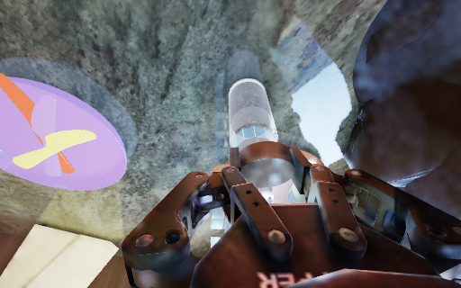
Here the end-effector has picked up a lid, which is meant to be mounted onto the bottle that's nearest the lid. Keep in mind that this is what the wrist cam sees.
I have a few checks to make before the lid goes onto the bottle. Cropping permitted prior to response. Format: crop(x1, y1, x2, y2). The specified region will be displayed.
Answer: crop(210, 80, 330, 200)
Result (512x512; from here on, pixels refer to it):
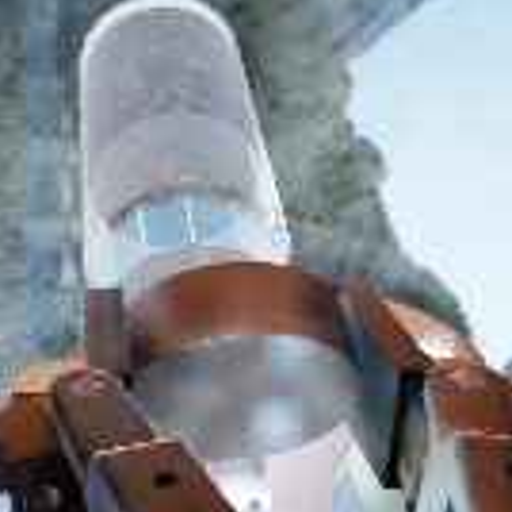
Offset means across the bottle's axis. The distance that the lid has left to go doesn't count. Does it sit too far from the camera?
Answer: No.
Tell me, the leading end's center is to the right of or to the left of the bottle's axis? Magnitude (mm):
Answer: Right, 5.8 mm
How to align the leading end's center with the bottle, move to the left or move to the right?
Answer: Left
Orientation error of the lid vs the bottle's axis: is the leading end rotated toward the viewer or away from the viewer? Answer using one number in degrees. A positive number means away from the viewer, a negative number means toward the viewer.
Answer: -7
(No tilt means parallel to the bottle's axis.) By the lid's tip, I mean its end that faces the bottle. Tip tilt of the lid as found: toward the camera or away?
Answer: As found, the tip is tilted 7° toward the camera.
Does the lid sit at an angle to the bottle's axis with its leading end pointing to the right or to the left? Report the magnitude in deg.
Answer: Right, 1°
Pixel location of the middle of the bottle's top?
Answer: [192, 308]
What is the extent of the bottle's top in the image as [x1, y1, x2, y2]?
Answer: [99, 238, 287, 369]
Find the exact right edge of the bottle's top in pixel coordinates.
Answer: [287, 293]
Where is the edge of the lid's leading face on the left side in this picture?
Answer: [114, 347]
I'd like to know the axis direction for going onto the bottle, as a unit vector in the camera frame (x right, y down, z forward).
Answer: [-0.02, -0.70, 0.71]
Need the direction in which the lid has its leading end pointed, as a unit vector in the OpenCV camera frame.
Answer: [-0.02, -0.78, 0.63]
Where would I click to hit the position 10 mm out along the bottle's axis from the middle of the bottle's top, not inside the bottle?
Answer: [198, 347]
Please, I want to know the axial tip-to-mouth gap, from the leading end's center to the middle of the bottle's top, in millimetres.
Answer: 9.2 mm
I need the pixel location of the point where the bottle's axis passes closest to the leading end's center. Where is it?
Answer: [197, 344]
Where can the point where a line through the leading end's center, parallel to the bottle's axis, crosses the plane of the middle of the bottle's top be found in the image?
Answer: [221, 297]
